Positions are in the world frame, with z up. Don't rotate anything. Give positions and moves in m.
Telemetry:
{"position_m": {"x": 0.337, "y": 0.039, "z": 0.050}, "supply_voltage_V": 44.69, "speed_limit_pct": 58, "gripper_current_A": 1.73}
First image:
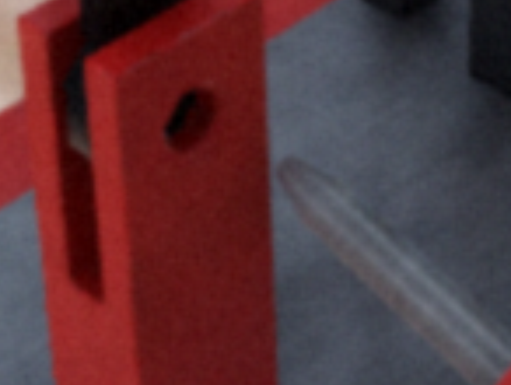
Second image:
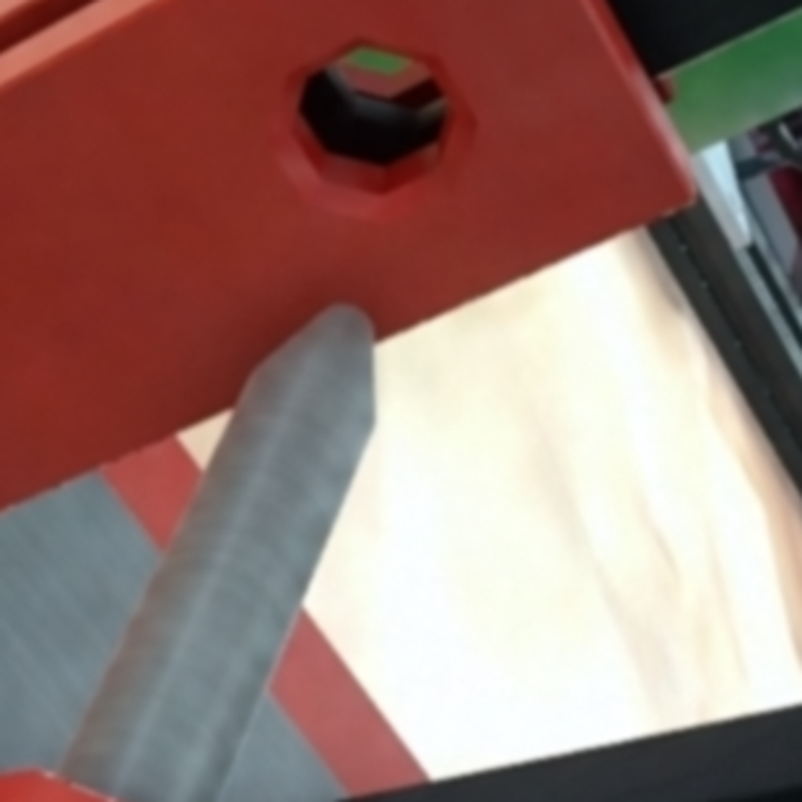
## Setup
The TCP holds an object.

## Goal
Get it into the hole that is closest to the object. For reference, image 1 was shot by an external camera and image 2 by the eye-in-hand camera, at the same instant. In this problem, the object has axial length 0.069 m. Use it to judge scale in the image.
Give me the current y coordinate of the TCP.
0.039
